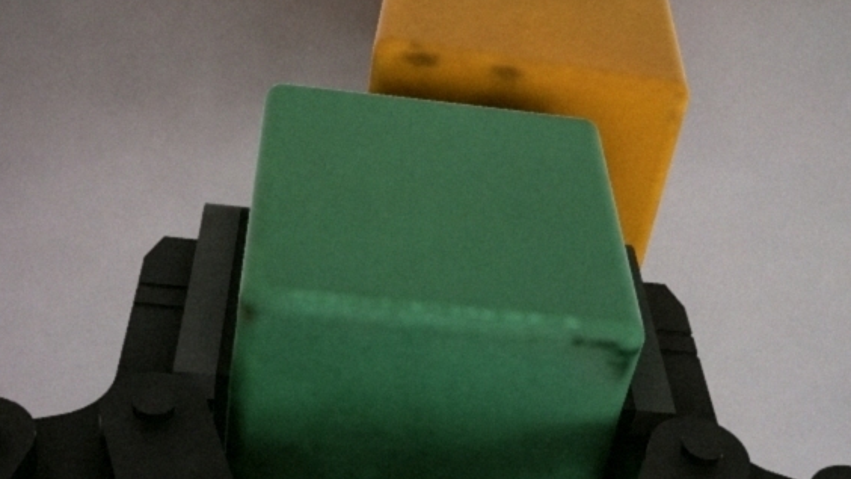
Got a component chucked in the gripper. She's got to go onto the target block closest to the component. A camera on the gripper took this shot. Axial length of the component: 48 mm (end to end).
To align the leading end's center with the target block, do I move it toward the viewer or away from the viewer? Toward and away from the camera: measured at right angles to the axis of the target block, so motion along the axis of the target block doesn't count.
Toward
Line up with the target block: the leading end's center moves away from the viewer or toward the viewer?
Toward
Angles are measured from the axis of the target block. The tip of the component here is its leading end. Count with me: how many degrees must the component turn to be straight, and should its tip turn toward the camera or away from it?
4 degrees, away from the camera.
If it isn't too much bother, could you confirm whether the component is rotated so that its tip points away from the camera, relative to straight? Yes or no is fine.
No
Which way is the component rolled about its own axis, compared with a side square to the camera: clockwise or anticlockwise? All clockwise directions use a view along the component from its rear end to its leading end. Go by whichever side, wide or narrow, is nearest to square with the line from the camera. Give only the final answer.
Clockwise
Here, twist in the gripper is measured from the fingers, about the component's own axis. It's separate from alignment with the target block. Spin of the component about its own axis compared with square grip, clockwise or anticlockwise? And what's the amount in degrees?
1 deg clockwise
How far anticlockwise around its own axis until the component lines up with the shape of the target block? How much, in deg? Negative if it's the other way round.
+1
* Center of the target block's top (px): (506, 203)
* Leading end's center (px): (411, 229)
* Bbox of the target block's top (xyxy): [342, 43, 691, 343]
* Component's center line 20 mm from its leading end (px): (414, 315)
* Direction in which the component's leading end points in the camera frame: [-0.03, -0.62, 0.78]
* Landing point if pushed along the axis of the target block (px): (414, 204)
